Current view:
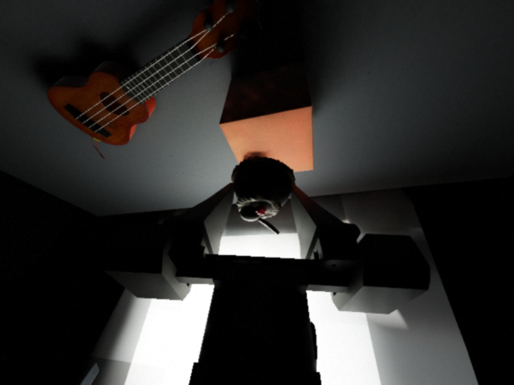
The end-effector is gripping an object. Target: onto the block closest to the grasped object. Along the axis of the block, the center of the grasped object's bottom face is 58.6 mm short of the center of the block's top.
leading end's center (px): (263,178)
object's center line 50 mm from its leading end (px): (260,222)
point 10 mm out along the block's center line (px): (271,155)
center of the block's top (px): (271,149)
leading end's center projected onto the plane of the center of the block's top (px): (265,139)
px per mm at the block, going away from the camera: 0.6

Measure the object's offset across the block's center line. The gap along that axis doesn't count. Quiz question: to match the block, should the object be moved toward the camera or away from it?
Away from it

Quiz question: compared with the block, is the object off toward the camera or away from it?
Toward it
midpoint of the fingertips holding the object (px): (264,186)
